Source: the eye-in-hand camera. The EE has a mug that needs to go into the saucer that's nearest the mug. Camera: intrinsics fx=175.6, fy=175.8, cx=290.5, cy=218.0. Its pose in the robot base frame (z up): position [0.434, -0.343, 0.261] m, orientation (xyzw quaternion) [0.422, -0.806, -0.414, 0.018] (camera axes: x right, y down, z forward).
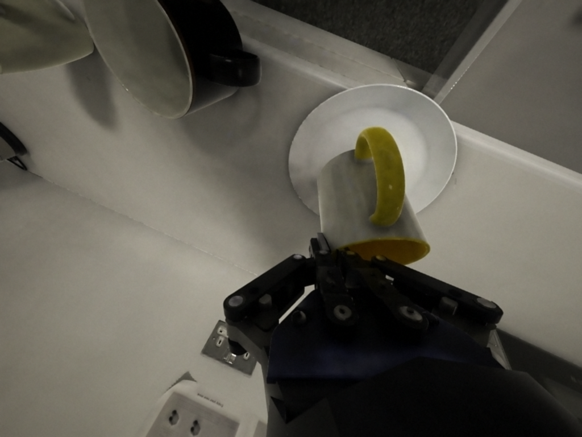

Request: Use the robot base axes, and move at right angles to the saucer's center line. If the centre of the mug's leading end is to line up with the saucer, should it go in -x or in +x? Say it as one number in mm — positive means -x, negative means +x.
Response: 14.1

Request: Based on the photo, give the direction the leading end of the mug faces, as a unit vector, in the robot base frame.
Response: [0.36, 0.08, -0.93]

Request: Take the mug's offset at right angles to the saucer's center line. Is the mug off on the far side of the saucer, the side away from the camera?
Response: No

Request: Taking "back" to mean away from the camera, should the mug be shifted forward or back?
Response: back

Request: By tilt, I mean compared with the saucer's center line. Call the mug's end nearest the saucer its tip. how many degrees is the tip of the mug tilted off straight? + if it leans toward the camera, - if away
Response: +15°

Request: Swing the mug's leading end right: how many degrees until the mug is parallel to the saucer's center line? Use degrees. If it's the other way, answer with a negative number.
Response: 16

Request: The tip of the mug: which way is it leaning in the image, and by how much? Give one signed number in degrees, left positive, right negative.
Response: 16°

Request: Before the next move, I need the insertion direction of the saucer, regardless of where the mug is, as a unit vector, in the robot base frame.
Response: [0.00, 0.00, -1.00]

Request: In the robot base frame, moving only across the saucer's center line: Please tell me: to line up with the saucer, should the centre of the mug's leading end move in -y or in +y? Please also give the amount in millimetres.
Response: +y, 3.5 mm

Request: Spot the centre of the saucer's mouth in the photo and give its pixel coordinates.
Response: (357,175)

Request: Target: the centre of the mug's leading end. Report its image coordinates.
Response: (352,177)

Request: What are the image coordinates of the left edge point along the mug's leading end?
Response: (317,182)

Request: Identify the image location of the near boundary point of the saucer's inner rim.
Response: (372,86)

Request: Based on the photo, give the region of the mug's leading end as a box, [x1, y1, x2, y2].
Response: [317, 147, 391, 199]

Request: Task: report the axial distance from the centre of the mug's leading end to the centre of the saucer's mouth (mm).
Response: 28.1 mm

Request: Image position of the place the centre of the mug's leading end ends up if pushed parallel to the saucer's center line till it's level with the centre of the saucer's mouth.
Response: (354,165)
